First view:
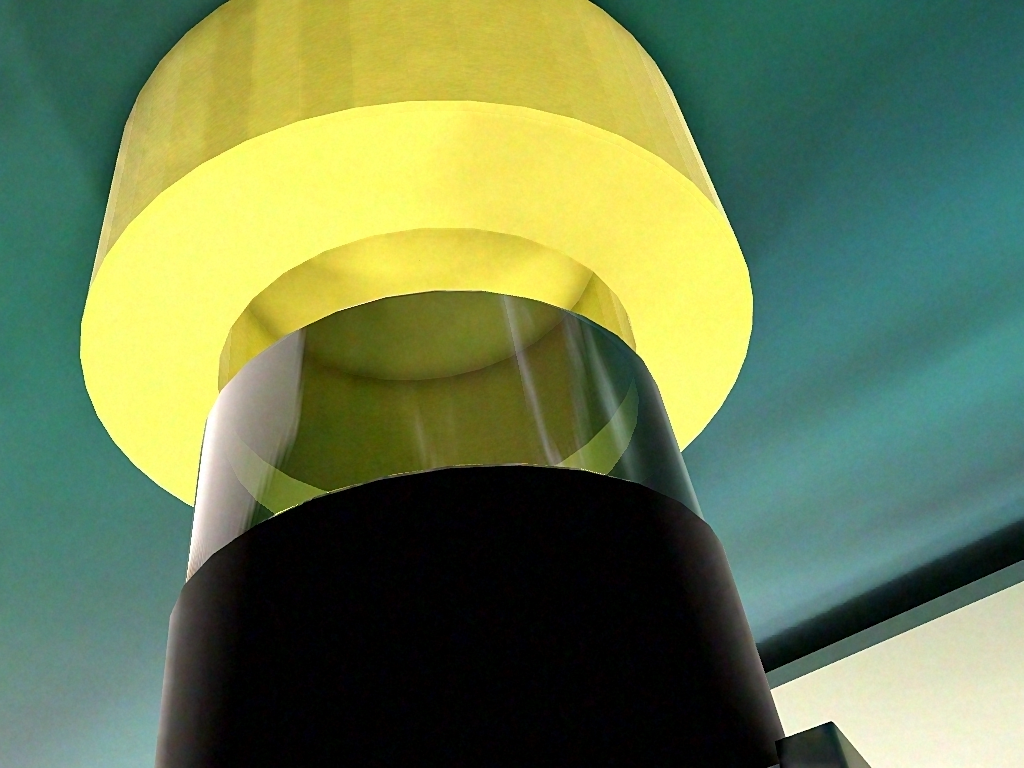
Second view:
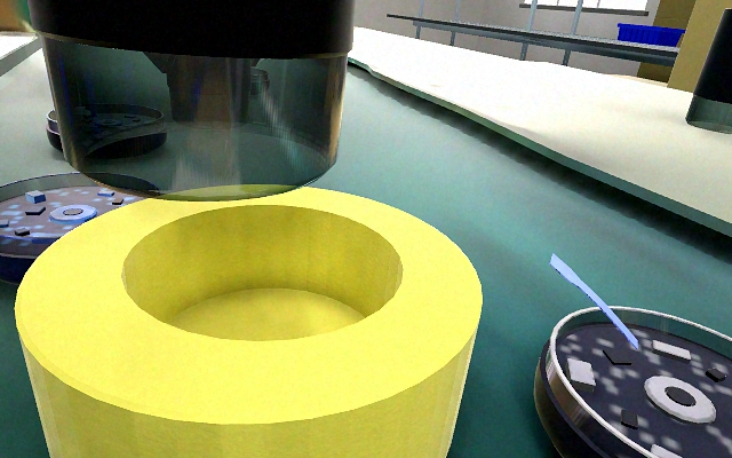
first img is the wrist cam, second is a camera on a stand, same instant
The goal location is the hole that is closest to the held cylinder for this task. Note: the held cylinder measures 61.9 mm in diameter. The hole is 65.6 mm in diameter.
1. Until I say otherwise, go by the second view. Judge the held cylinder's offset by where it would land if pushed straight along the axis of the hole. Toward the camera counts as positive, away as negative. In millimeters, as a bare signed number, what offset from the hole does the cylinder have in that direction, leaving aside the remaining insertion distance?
-8.2
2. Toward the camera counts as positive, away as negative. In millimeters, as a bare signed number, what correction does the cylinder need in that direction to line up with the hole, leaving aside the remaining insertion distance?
8.2
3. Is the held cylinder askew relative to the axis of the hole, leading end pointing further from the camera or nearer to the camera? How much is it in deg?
0 degrees
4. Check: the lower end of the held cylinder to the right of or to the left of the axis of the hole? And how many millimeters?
13.0 mm left
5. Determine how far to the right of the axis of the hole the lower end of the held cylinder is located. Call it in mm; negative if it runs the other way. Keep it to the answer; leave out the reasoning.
-13.0
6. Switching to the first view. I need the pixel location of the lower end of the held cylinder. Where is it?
(437, 439)
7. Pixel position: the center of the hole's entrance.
(433, 387)
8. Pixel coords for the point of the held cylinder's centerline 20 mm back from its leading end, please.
(452, 573)
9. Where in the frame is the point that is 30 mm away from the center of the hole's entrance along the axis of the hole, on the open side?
(450, 551)
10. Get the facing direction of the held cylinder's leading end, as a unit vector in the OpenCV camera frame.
[-0.14, -0.75, 0.64]
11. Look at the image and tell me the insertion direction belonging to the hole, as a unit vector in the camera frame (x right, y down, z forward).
[-0.14, -0.76, 0.64]
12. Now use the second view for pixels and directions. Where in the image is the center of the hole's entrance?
(270, 256)
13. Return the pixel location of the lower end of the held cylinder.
(212, 159)
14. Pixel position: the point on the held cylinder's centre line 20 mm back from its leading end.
(208, 70)
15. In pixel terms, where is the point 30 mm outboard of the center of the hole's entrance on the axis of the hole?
(271, 135)
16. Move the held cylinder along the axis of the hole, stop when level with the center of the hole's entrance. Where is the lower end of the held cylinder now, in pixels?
(216, 242)
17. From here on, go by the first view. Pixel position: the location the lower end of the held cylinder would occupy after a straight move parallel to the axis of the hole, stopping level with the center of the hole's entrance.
(424, 320)
